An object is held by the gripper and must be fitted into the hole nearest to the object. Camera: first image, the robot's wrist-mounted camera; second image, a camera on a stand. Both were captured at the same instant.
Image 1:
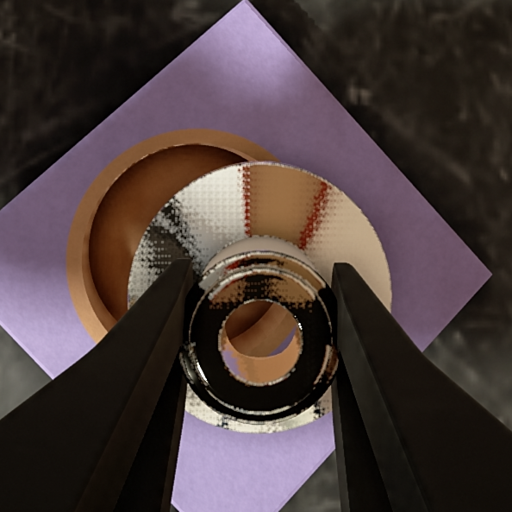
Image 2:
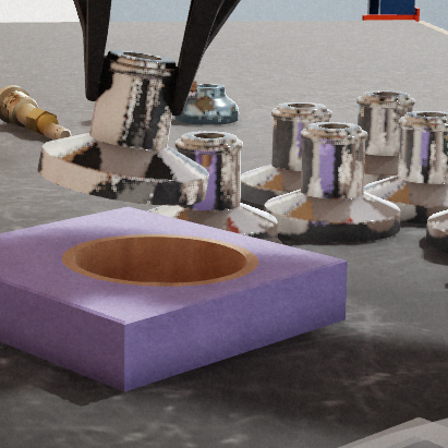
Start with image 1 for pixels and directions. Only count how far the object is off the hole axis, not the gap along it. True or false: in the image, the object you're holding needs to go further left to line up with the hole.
True
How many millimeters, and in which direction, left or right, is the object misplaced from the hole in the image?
12.7 mm, right
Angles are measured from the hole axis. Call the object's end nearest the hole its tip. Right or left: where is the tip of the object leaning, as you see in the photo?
right
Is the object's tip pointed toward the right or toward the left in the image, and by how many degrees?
Toward the right, 9°
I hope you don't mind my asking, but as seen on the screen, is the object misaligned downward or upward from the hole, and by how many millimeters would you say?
Downward, 4.3 mm
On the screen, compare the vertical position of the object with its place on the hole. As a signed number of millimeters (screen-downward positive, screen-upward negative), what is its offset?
+4.3 mm
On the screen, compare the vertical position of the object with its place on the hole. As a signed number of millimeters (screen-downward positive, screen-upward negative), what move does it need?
-4.3 mm
